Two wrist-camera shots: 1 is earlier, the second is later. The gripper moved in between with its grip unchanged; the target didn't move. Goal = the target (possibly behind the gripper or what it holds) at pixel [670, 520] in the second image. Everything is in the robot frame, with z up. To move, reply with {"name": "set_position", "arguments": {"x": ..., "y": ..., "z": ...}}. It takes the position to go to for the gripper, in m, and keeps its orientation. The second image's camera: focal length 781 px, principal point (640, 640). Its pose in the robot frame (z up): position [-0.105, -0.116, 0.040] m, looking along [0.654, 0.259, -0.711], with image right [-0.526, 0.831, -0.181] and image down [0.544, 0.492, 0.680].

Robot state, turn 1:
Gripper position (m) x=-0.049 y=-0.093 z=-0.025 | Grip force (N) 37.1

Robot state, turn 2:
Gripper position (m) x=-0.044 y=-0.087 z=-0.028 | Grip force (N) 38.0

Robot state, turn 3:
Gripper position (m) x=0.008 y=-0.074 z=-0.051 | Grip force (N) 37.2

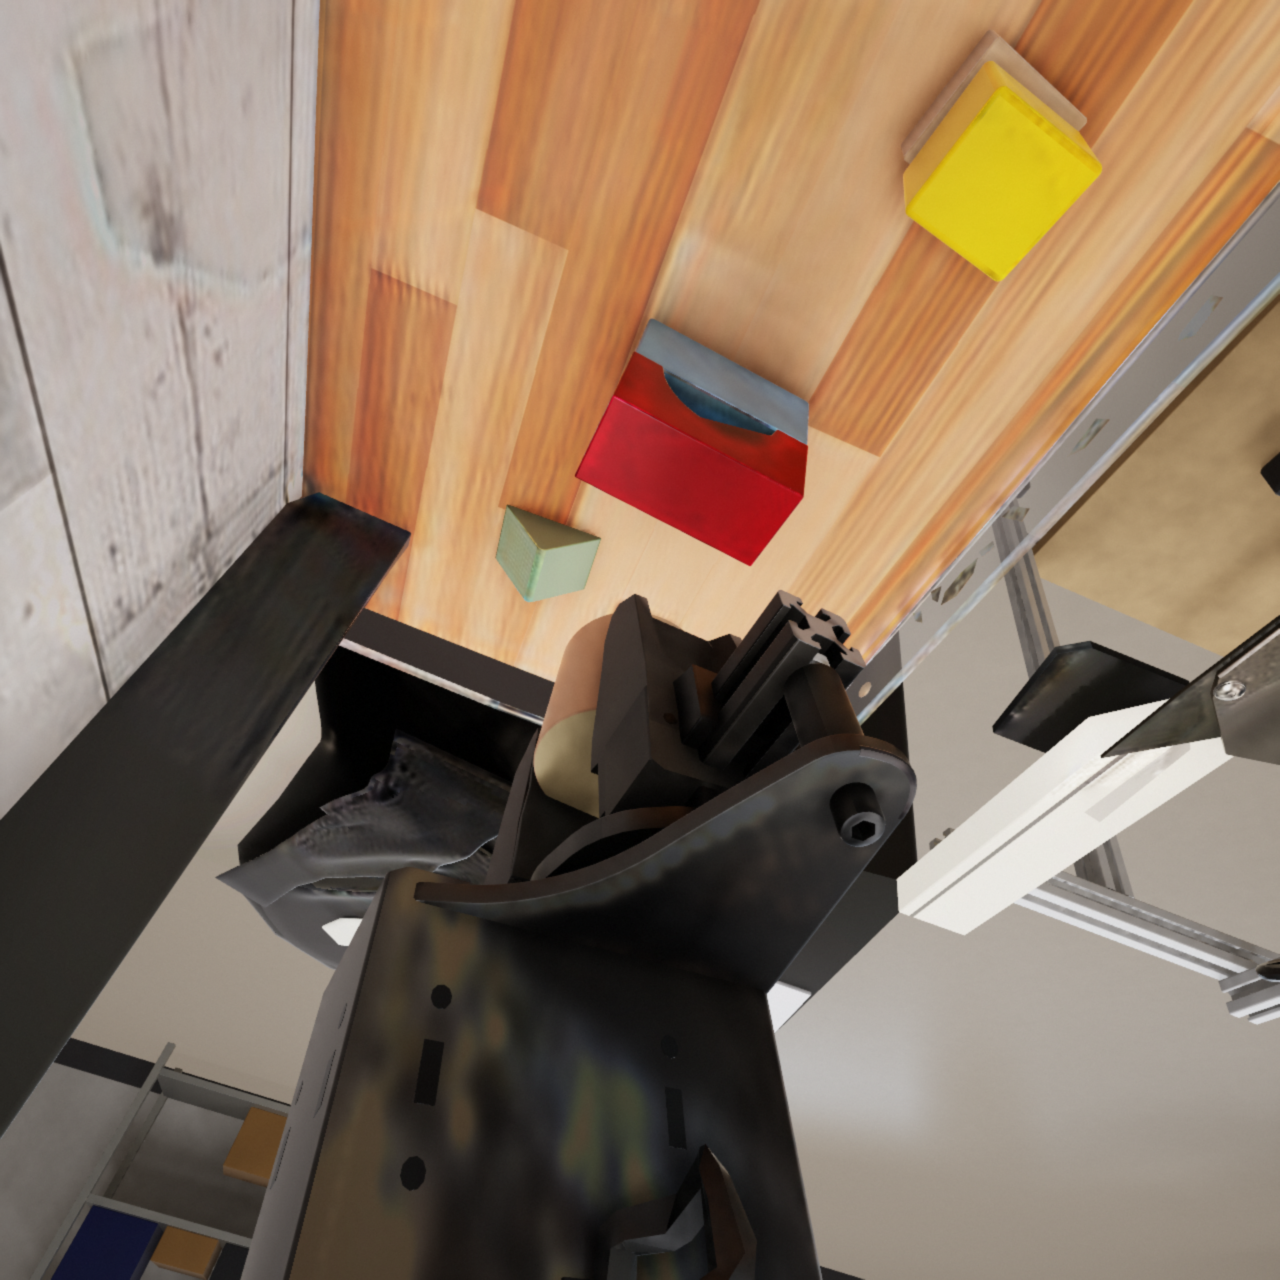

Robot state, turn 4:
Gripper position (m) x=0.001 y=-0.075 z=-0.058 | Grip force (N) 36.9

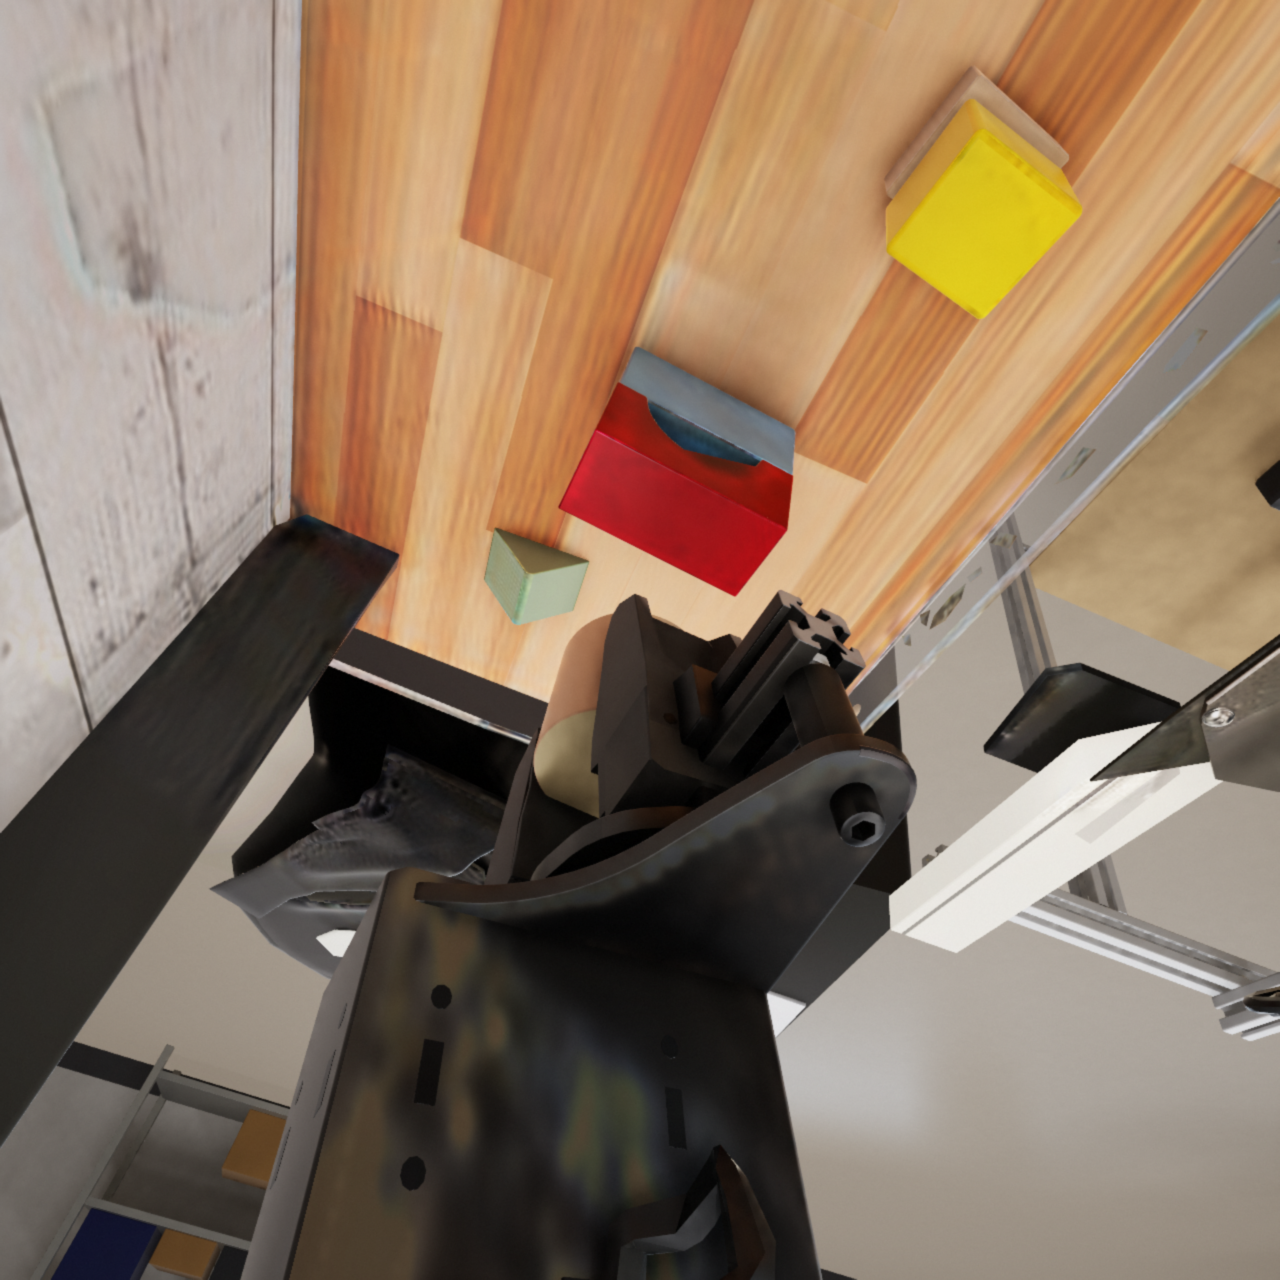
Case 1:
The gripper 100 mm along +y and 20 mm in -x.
{"name": "set_position", "arguments": {"x": -0.019, "y": 0.025, "z": -0.058}}

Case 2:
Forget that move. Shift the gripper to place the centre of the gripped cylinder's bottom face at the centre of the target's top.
{"name": "set_position", "arguments": {"x": 0.016, "y": -0.070, "z": -0.133}}
